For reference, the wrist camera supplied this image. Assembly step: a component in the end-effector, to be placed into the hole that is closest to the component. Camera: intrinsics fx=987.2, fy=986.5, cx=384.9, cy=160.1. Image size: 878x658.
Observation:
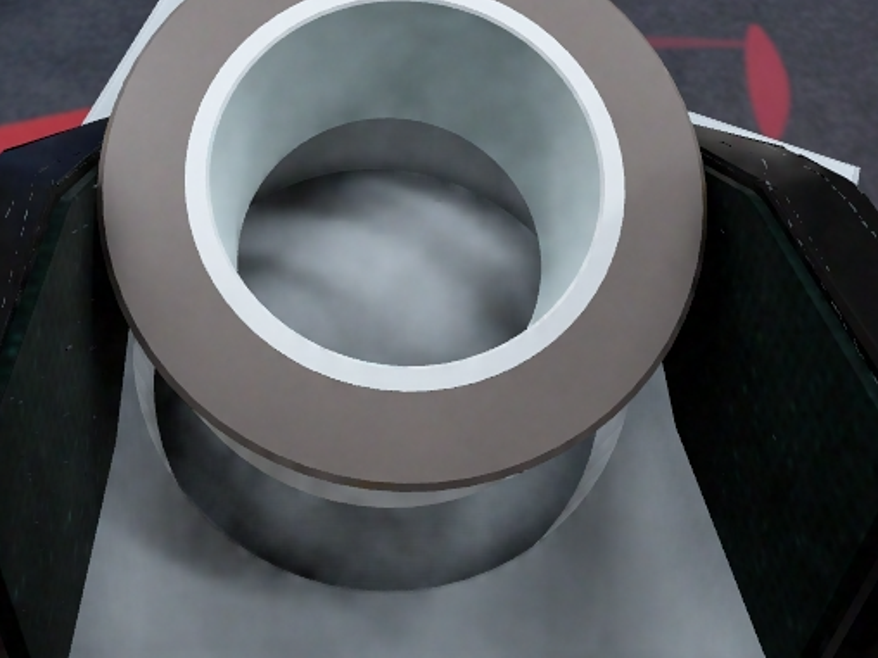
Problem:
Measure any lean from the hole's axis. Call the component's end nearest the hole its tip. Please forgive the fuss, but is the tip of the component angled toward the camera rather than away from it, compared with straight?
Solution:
No
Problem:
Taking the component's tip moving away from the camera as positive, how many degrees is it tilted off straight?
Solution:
7°
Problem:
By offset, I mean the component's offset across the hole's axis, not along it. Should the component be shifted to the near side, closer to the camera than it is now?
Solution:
Yes
